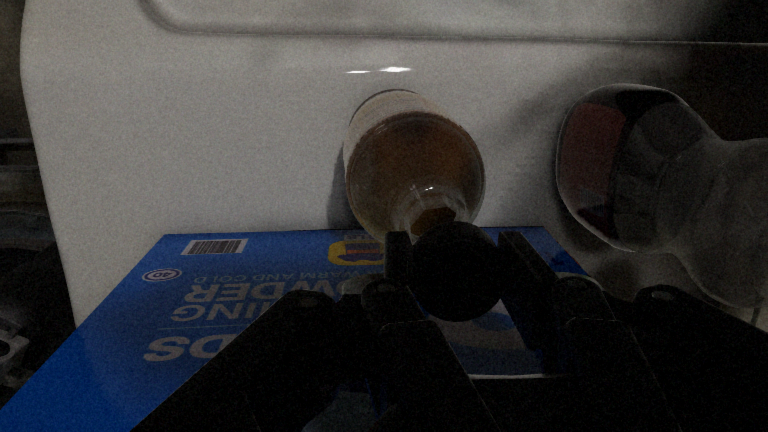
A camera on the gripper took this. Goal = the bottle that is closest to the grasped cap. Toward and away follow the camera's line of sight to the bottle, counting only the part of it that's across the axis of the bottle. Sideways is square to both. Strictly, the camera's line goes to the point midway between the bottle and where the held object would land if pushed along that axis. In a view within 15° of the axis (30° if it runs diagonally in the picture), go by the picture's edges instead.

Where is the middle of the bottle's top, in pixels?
(439, 234)
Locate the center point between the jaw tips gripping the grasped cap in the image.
(451, 256)
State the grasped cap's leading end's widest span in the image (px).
92 px
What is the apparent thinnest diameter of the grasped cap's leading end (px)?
83 px
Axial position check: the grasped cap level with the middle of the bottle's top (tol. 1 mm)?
no
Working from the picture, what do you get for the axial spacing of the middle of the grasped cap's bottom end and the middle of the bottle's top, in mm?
21.4 mm
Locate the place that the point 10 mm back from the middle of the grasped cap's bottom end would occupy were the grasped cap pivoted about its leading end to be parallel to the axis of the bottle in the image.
(459, 277)
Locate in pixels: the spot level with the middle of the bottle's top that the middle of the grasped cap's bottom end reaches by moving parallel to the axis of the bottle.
(441, 239)
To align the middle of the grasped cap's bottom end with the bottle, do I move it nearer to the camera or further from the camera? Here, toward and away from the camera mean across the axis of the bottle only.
nearer
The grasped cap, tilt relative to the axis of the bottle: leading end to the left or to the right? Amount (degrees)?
0°
